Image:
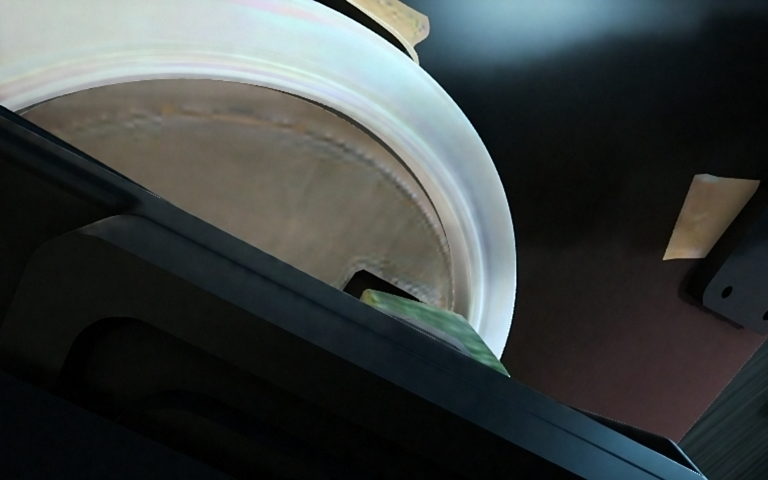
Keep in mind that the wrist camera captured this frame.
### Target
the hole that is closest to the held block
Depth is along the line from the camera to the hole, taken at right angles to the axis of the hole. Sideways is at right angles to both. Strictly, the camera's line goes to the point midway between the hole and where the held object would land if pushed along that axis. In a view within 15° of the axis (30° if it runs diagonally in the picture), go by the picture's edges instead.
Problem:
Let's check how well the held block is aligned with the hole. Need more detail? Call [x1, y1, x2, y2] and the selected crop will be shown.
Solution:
[220, 100, 520, 400]
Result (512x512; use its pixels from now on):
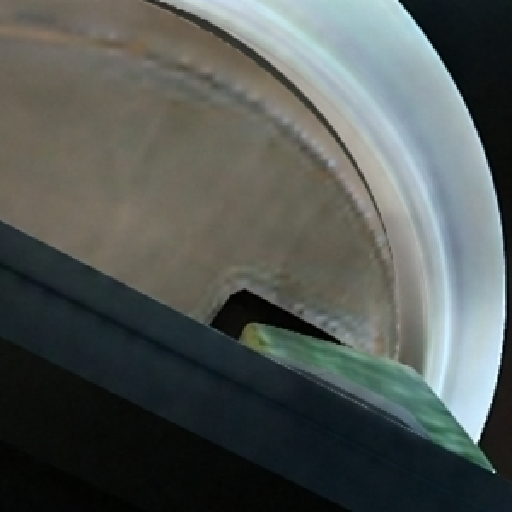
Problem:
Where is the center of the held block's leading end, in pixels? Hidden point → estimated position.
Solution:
[295, 424]
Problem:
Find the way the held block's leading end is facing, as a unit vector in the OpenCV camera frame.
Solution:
[-0.25, -0.35, 0.90]
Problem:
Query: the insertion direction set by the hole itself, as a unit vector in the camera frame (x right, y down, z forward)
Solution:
[-0.36, -0.43, 0.83]
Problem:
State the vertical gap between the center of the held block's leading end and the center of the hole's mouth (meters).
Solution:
0.0155
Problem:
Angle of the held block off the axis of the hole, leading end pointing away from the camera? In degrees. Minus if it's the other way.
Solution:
8
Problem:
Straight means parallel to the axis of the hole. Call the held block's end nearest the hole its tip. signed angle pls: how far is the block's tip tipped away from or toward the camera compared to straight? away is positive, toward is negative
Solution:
+8°
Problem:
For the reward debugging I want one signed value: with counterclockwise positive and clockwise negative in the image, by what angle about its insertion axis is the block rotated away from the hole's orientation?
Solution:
13°
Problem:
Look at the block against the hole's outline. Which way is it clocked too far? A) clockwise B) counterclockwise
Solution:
B
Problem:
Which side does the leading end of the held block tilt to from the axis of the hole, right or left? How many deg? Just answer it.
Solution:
3° right
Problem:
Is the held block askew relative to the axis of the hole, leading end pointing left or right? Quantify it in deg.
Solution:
3° right
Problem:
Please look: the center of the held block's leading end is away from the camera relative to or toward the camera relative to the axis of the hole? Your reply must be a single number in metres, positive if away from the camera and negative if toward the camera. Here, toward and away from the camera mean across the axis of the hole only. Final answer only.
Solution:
-0.0067
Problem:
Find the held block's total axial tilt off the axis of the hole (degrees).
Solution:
9
